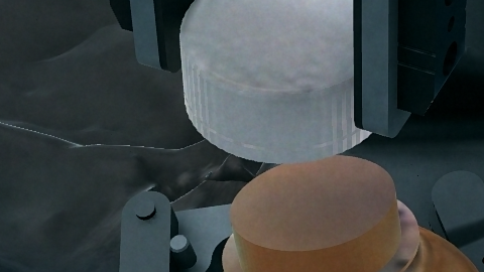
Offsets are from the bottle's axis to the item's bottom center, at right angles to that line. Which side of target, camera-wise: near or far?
Far.
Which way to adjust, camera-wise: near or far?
Near.
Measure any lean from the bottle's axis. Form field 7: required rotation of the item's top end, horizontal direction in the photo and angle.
Left, 6°
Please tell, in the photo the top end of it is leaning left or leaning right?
right
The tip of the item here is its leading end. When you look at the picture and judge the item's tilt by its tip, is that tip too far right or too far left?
The tip is too far left.
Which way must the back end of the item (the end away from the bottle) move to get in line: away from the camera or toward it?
Away from the camera
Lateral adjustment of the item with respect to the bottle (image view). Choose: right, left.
Right
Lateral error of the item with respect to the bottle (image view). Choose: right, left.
Left
